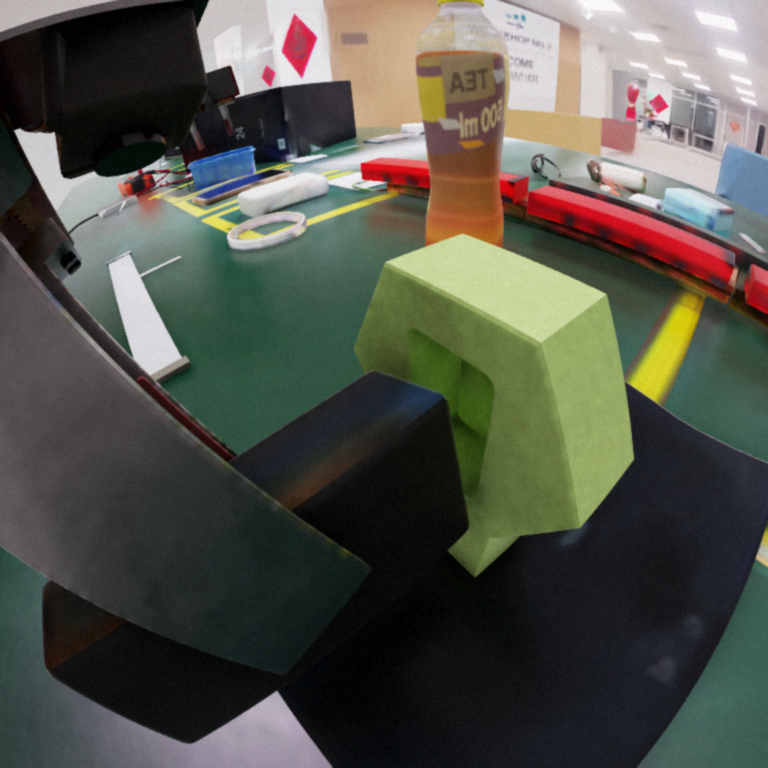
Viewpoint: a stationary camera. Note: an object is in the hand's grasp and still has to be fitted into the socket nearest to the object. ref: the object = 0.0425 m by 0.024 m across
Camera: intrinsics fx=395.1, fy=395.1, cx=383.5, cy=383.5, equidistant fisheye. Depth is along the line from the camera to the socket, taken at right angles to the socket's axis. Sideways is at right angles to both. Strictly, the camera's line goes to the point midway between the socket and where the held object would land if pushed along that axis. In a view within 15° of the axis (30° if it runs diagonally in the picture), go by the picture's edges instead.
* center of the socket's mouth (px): (445, 422)
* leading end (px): (427, 451)
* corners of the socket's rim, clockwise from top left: (407, 323), (496, 380), (474, 503), (413, 448)
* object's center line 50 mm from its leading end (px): (251, 586)
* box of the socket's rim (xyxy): [407, 323, 496, 503]
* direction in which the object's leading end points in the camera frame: [0.74, -0.49, 0.47]
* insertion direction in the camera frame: [0.79, -0.46, 0.40]
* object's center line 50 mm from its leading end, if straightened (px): (243, 572)
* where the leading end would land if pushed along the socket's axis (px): (449, 436)
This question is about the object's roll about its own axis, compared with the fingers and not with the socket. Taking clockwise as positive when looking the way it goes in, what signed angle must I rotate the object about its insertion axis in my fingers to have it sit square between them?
-8°
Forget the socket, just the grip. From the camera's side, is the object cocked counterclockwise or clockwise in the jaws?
clockwise
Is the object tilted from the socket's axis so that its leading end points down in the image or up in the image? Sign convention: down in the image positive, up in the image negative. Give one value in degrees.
-4
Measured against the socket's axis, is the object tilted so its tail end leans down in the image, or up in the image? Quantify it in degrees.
down, 4°
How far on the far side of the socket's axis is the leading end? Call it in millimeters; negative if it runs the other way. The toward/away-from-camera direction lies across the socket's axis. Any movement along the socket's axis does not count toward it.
3
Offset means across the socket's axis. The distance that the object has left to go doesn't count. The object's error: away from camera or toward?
Away from the camera.
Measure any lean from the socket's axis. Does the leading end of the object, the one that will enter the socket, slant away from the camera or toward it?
away
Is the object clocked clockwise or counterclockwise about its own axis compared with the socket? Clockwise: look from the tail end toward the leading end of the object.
counterclockwise
